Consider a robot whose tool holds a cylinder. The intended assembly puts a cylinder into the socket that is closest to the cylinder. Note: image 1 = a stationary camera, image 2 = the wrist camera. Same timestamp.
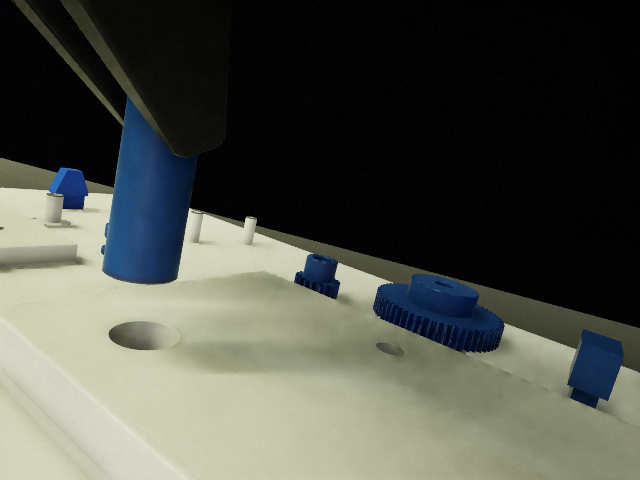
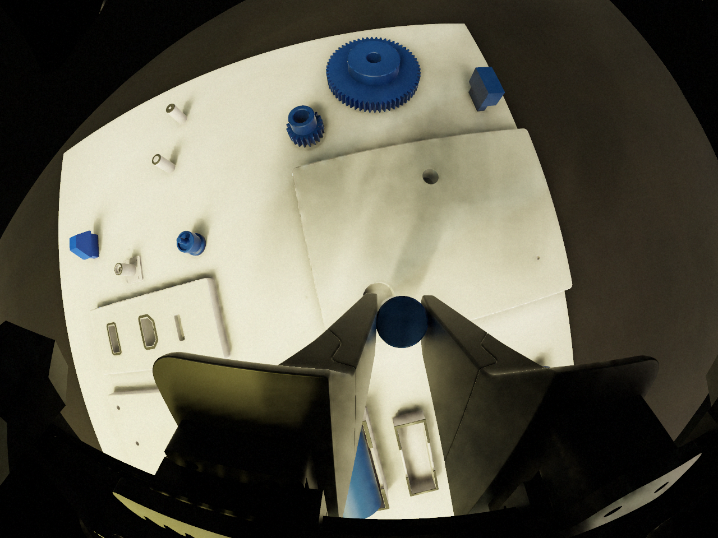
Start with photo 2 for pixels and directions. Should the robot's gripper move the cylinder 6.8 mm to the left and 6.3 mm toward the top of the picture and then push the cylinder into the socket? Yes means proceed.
No. Tilt the cylinder's back end 3° to the right, pivoting on its leading end. Then make that move, and slide it straight in.
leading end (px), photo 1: (140, 274)
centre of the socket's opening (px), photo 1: (145, 334)
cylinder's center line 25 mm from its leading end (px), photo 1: (157, 166)
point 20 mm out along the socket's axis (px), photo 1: (156, 260)
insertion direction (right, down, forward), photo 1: [-0.21, 0.96, 0.18]
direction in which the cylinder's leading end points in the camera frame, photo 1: [-0.20, 0.97, 0.12]
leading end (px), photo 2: (395, 313)
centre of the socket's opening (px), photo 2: (378, 298)
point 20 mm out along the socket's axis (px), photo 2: (380, 300)
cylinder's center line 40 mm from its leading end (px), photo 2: (400, 320)
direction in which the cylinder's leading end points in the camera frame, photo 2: [0.07, 0.09, 0.99]
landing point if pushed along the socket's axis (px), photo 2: (391, 310)
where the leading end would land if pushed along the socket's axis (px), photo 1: (129, 349)
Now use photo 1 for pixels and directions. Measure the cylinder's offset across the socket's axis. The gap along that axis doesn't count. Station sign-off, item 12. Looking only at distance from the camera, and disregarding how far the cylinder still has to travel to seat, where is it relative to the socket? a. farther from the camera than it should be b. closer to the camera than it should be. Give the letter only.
b
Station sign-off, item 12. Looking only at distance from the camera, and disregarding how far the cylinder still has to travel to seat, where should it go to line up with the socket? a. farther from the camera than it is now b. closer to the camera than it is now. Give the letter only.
a
